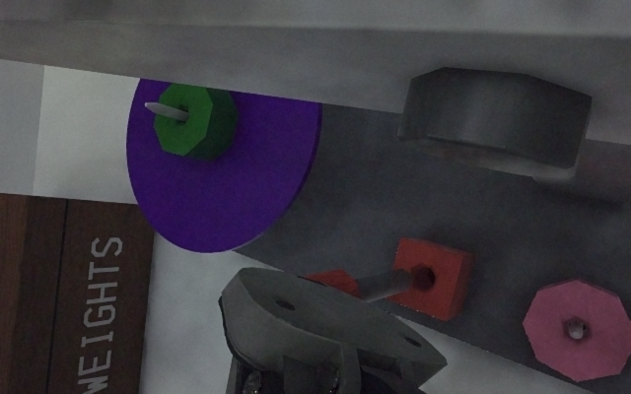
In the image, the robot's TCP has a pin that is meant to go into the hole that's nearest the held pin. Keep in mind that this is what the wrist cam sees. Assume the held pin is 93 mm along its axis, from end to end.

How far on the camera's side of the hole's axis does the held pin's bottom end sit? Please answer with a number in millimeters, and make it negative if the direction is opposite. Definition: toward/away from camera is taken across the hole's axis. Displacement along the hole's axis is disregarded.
-2.1
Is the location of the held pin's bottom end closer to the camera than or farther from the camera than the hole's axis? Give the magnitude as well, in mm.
2.1 mm farther
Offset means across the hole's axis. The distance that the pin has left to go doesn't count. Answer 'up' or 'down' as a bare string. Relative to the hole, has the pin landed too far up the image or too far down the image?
up
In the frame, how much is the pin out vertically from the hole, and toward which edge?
1.6 mm, toward the top edge
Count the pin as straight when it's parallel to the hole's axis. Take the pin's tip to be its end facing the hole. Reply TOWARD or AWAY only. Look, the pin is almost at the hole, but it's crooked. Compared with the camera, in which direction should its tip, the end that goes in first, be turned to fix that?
AWAY
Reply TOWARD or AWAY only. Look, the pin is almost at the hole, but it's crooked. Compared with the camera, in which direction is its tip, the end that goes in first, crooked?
TOWARD
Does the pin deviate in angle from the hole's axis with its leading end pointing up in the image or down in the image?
Up
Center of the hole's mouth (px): x=422, y=278
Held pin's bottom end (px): x=406, y=278
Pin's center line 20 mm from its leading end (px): x=382, y=285
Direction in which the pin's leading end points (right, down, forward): [0.67, -0.01, 0.74]
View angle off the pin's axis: 32°
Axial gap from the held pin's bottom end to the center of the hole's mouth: 16.4 mm
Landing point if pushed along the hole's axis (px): x=417, y=276
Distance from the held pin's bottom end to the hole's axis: 2.6 mm
